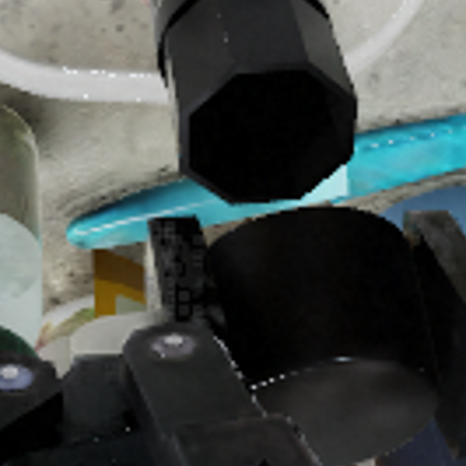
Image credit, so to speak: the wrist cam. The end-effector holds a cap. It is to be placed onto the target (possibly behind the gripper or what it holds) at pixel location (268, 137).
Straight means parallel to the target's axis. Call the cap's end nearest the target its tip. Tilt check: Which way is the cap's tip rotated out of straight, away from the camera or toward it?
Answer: The tip is rotated 7.3° toward the camera.
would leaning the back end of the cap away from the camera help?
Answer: no
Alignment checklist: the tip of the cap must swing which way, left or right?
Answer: left
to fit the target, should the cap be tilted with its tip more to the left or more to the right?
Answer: left
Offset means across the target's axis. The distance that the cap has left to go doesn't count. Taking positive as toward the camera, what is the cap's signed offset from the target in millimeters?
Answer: -15.5 mm
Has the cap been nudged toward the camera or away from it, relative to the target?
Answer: Away from it
